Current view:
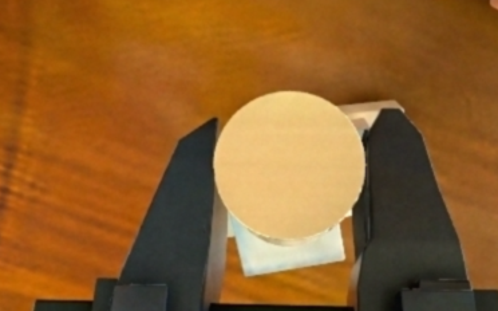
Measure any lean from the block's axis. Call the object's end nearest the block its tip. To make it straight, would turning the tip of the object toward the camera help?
Yes
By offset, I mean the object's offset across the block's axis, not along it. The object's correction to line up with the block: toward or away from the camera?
Away
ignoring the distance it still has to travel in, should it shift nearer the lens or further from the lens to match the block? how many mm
further from the lens, 18.6 mm
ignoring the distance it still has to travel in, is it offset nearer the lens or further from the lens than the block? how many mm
nearer the lens, 18.6 mm
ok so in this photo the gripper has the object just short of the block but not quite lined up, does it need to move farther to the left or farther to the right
farther to the left
